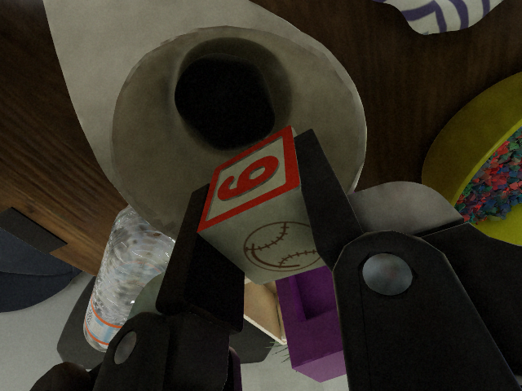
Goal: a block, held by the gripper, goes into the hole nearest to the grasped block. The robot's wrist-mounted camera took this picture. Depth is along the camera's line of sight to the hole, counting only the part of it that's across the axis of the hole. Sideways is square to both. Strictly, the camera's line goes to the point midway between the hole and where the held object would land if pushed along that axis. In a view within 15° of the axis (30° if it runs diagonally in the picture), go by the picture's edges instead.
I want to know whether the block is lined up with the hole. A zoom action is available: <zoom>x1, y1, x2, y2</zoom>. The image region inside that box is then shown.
<zoom>212, 80, 522, 390</zoom>
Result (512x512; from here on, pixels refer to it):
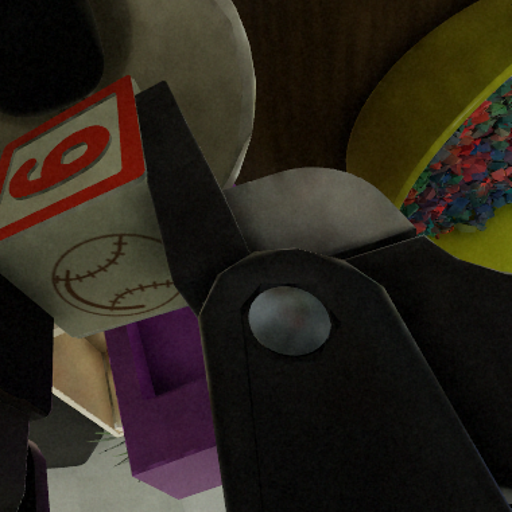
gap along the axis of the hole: 39.9 mm

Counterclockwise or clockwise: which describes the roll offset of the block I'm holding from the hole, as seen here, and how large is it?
Clockwise, 9.5°.

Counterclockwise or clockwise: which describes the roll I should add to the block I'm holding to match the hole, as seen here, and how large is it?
Counterclockwise, 9.5°.
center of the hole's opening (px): (182, 315)
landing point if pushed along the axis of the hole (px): (202, 338)

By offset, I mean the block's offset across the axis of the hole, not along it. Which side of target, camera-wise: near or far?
Near.

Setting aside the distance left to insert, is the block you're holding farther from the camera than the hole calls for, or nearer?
Nearer

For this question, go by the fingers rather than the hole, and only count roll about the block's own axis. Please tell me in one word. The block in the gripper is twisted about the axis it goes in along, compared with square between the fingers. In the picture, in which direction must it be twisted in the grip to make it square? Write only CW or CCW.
CCW

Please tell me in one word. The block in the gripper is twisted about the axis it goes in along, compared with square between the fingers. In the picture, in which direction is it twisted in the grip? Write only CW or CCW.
CW

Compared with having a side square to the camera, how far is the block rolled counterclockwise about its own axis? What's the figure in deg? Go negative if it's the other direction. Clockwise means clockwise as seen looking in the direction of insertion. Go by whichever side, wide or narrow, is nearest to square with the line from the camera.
-25.3
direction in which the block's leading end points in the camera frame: [0.54, 0.64, 0.54]
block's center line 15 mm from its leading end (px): (99, 211)
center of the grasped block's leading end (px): (136, 255)
